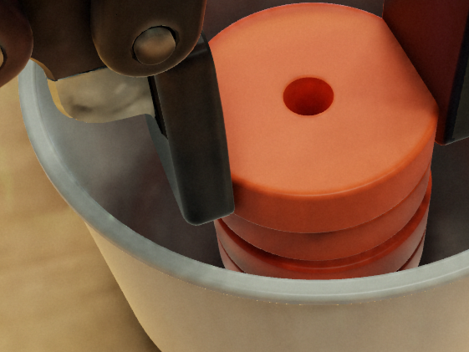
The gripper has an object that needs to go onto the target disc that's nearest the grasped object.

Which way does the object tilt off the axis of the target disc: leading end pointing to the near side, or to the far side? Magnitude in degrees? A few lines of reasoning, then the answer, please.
If it were straight, the object would be seen about 37° from end-on
It's seen about 38° from end-on
Its top leans 38 - 37 = 1° to the far side, so its leading end points to the near side
Answer: Near side, 1 degree

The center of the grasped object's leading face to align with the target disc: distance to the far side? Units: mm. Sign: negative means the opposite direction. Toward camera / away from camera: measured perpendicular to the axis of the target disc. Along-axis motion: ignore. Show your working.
Leading end at [307, 134], target disc at [314, 133]
Gap along the axis ≈ 7.5 mm
Pushed straight on, it lands at [307, 162]
Its miss has a component of 28.9 px to the near side
Scale that way ≈ 5.01 px/mm
Offset = 28.9 / 5.01 = 5.8 mm
Answer: 5.8

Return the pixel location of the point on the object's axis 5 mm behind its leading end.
[307, 113]

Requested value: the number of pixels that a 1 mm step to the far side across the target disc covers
4.9

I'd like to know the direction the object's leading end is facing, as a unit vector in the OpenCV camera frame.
[0.15, 0.56, 0.81]

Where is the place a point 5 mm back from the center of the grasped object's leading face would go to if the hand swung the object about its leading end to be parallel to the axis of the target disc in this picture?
[306, 114]
